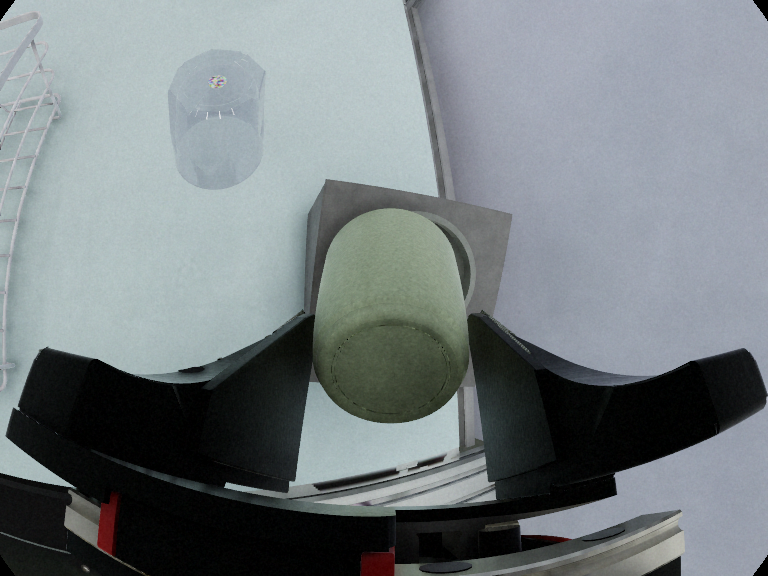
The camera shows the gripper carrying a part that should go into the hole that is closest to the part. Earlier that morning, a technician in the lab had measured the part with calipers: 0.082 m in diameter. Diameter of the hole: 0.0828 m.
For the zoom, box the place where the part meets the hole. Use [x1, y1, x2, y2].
[200, 120, 530, 450]
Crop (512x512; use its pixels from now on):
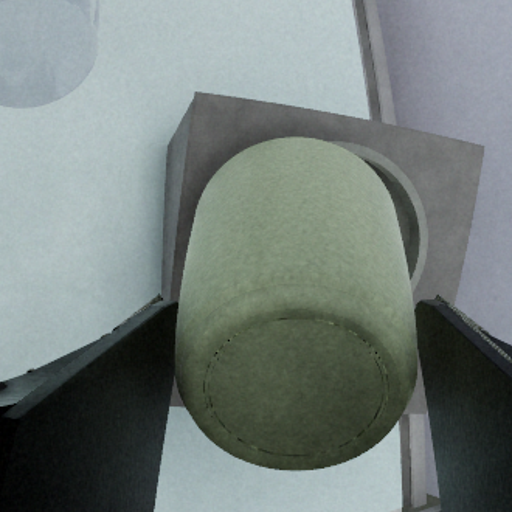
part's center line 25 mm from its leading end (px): (295, 265)
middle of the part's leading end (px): (295, 238)
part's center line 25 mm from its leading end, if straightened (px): (310, 251)
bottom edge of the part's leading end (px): (295, 326)
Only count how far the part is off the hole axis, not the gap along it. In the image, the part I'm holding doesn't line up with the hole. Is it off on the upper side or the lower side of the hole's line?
upper
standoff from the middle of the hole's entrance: 12 mm
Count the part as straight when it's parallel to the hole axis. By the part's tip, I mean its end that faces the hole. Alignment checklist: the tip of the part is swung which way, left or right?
right
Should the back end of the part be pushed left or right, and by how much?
Right, 12°
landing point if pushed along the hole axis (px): (289, 233)
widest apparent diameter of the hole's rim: 189 px
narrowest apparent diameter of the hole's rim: 178 px
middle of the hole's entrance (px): (333, 247)
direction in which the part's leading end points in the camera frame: [0.02, -0.42, 0.91]
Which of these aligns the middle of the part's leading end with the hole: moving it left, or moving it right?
right
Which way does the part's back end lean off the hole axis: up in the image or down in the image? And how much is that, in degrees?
11° down
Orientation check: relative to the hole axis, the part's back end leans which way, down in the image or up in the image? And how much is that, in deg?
11° down
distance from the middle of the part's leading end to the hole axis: 20 mm
